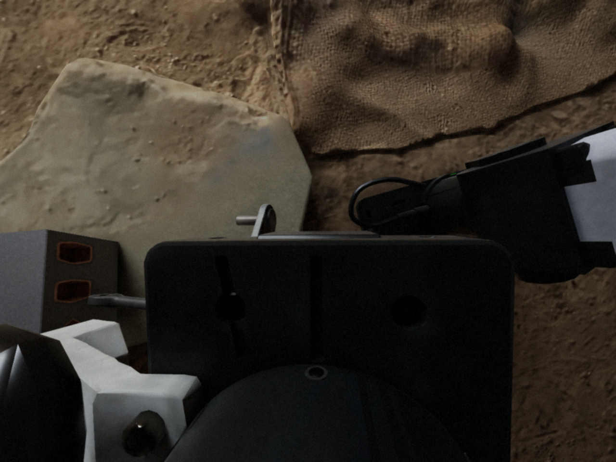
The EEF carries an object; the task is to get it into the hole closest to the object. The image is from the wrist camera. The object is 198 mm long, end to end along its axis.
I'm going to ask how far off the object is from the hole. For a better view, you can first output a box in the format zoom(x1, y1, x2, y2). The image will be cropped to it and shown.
zoom(30, 230, 160, 360)
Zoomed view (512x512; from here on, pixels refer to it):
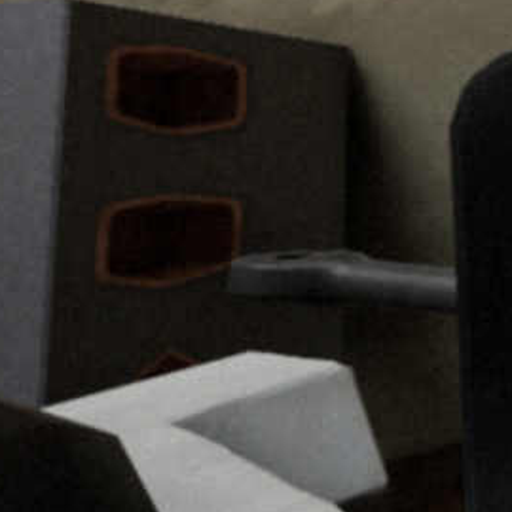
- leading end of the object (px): (255, 270)
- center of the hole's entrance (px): (174, 239)
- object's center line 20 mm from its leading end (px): (354, 277)
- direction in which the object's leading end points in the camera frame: [-0.99, -0.01, 0.17]
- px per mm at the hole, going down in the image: 6.0
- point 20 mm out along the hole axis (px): (299, 226)
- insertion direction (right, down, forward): [-0.99, 0.09, -0.08]
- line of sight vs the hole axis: 50°
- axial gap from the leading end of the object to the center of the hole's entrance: 10.6 mm
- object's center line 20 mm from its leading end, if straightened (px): (377, 257)
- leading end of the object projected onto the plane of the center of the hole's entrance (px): (190, 278)
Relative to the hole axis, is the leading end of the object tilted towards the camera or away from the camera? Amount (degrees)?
13° away
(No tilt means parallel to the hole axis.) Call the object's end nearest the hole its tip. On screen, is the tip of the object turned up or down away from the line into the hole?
up
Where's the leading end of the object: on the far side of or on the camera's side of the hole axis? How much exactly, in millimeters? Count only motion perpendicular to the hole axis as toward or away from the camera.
3.4 mm to the far side
